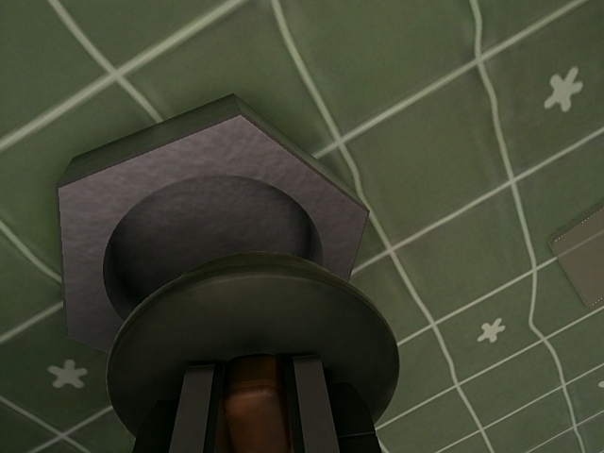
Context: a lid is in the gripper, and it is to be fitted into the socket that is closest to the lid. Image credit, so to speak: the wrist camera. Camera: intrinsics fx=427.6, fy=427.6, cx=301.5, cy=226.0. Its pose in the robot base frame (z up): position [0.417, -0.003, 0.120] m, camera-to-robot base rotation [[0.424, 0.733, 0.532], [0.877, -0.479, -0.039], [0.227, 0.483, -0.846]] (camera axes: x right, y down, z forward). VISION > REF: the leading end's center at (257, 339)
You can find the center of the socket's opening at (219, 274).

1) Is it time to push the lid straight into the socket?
No. Tilt the lid's back end 7° to the right, pivoting on its leading end. Move the lid 7.0 mm to the left and 0.9 mm toward the viewer. Then push it straight in.
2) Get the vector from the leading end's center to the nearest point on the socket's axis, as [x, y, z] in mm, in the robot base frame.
[-3.6, -6.0, 0.0]
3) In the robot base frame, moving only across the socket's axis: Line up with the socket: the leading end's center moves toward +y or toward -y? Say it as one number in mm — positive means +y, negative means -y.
-6.0
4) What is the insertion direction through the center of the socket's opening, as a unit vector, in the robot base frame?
[0.00, 0.00, -1.00]
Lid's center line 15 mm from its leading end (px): (258, 393)
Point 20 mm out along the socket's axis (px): (224, 322)
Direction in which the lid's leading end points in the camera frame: [-0.10, -0.49, 0.87]
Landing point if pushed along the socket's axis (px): (244, 272)
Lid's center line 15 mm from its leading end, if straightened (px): (268, 392)
